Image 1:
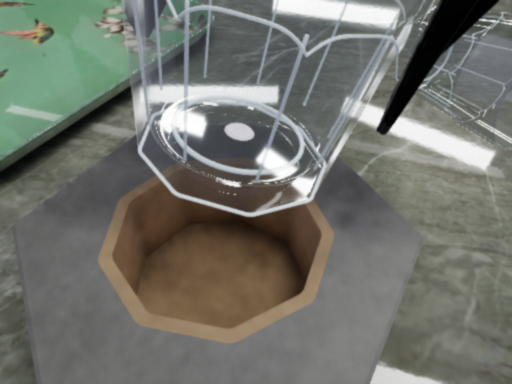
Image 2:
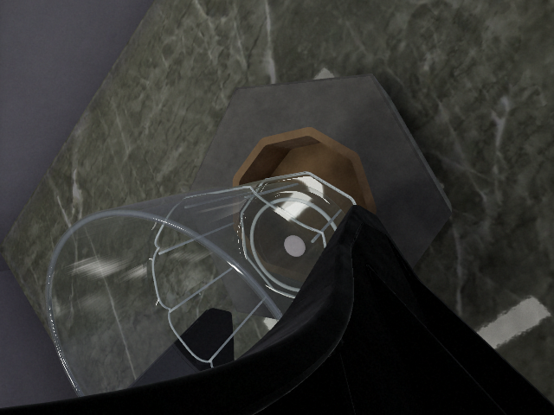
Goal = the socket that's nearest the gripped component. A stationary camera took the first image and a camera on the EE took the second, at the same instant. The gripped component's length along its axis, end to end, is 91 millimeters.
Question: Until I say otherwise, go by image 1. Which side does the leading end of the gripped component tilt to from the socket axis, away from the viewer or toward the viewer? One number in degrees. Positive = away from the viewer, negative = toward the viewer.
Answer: -4

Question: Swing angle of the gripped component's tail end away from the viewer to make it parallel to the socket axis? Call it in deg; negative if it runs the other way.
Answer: -4

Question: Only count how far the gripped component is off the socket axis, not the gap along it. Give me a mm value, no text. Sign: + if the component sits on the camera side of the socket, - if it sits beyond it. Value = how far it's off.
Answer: -16.0

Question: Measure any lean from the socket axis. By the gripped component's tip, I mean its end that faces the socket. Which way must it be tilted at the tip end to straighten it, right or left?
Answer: right

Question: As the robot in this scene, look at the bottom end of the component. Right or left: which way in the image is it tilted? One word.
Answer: left
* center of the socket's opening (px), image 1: [218, 230]
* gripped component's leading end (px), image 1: [235, 150]
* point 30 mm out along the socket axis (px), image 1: [214, 167]
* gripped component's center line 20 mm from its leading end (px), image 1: [246, 98]
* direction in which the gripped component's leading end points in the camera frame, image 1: [-0.21, 0.74, 0.64]
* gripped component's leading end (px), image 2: [301, 239]
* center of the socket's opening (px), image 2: [296, 206]
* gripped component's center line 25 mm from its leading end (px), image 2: [277, 262]
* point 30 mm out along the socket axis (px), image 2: [271, 211]
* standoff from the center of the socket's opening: 22.9 mm
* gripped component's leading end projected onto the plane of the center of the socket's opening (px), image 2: [317, 232]
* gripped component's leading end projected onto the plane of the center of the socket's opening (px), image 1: [236, 197]
